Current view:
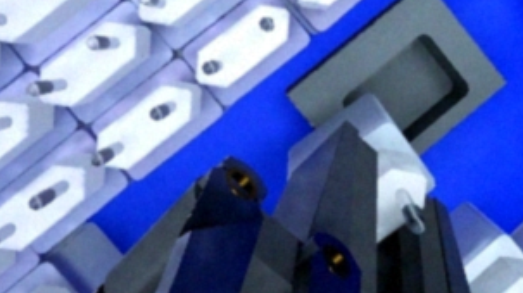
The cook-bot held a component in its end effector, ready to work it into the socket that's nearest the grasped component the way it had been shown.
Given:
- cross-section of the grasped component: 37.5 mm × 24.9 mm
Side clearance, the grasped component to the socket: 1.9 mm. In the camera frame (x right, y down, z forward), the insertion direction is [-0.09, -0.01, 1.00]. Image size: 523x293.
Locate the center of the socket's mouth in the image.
(406, 95)
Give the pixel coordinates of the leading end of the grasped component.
(347, 147)
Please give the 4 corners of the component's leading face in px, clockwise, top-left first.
(285, 150), (370, 89), (409, 143), (325, 203)
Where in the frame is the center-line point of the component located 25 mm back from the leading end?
(355, 170)
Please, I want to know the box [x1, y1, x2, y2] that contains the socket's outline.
[338, 30, 472, 161]
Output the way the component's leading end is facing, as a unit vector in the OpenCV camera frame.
[-0.07, -0.13, 0.99]
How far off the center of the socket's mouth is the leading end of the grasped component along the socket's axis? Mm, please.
Can't tell exactly when looking along the axis: about 0 to 18 mm. A side view would help.
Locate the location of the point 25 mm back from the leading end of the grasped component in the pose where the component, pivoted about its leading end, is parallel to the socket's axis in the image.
(356, 161)
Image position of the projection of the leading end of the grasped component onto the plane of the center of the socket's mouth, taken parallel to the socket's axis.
(346, 145)
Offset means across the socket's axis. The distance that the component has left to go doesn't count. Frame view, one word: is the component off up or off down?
down
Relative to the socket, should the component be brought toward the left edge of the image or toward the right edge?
It should be brought toward the right edge.
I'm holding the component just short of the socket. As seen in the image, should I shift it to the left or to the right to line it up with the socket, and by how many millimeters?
To the right, 22 mm
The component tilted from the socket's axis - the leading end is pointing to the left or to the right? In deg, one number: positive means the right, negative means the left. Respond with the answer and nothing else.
1
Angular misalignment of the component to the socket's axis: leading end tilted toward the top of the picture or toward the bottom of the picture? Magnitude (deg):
7° up
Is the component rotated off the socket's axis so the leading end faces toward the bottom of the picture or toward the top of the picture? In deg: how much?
7° up
